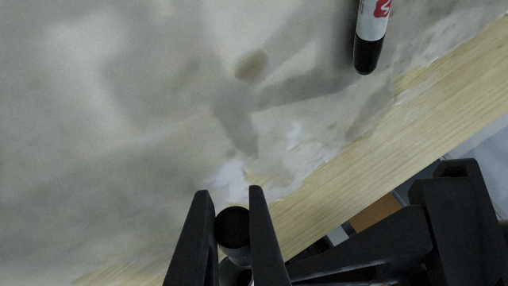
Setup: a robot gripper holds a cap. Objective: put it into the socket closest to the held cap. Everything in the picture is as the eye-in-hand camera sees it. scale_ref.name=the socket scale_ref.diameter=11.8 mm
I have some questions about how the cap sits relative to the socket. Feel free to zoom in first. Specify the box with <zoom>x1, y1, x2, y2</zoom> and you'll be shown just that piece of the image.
<zoom>180, 166, 300, 286</zoom>
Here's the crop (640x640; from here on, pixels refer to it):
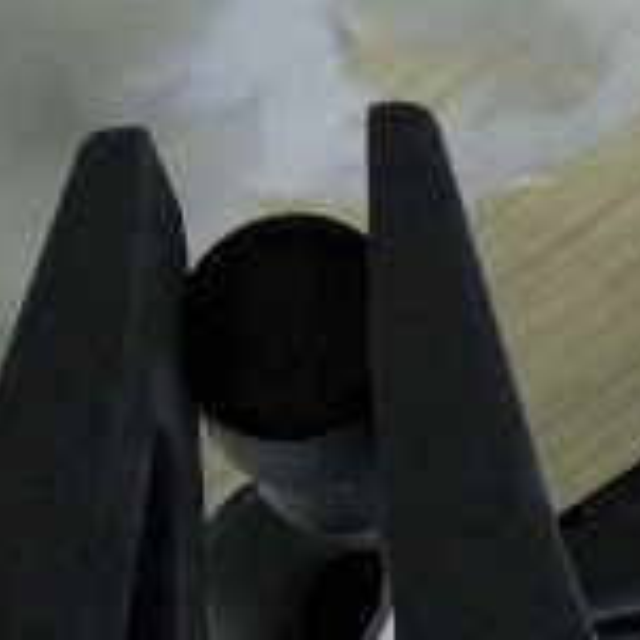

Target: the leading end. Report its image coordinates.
(342, 446)

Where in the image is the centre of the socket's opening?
(291, 577)

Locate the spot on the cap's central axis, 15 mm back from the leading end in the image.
(310, 371)

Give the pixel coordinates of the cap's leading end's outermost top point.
(344, 358)

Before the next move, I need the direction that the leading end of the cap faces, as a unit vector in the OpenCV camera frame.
[0.11, 0.51, 0.85]

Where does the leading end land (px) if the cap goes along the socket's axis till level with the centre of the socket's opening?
(347, 450)

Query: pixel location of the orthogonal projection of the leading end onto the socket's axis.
(286, 573)

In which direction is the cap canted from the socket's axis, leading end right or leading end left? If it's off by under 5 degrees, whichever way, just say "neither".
Left

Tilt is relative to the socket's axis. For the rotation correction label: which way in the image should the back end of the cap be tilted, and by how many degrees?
Left, 8.2°

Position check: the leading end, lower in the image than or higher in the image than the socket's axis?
Higher

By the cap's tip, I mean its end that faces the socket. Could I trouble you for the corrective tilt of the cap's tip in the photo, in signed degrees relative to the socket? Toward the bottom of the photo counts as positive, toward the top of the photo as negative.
-2.1°

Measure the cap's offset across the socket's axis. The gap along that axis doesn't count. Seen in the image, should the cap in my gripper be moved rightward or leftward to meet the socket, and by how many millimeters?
Leftward, 4 mm

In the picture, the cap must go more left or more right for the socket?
More left
